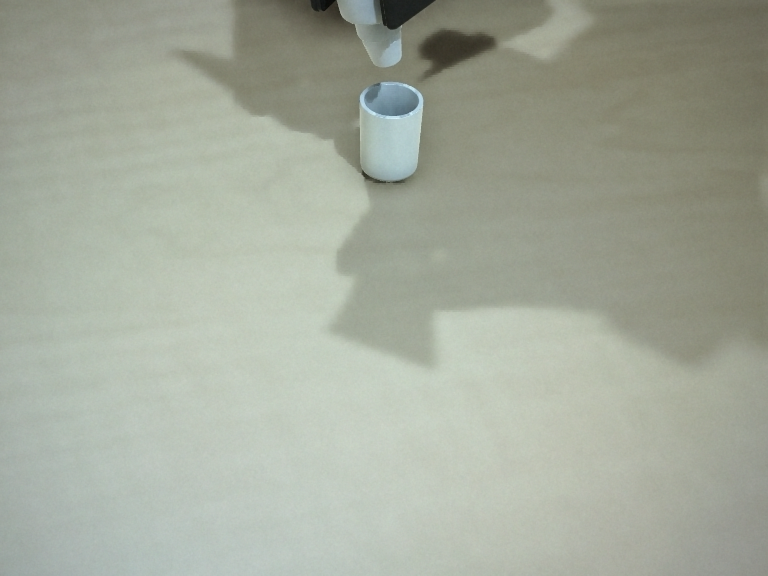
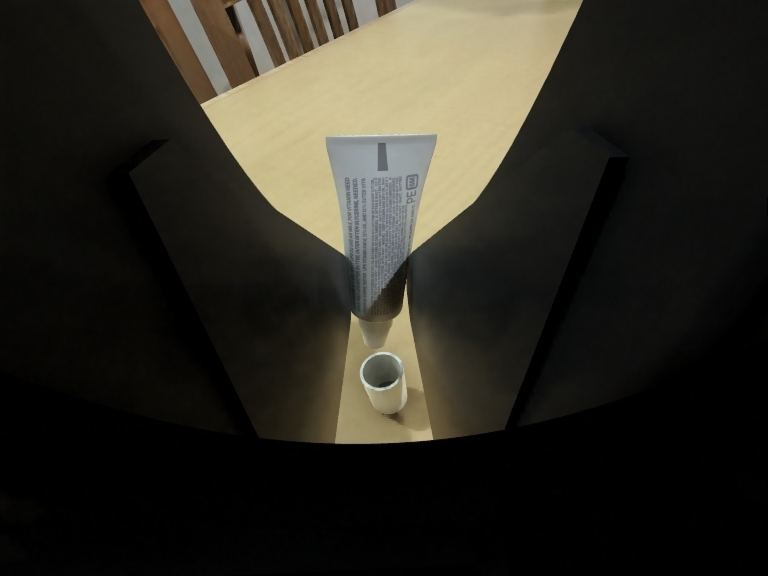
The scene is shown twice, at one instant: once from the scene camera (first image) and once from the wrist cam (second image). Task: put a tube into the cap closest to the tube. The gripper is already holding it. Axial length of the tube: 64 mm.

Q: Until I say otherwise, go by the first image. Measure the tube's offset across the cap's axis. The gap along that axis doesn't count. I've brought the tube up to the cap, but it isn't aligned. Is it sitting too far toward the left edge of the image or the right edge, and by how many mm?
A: The left edge, 1.2 mm

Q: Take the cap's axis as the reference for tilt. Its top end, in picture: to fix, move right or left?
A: right

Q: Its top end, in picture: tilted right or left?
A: left

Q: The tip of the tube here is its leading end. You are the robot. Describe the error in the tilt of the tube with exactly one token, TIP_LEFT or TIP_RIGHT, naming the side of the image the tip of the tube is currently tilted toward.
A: TIP_RIGHT

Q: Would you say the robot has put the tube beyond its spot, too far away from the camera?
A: No

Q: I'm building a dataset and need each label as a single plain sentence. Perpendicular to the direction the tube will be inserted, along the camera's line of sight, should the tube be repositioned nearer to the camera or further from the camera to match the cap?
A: It should be repositioned further from the camera.
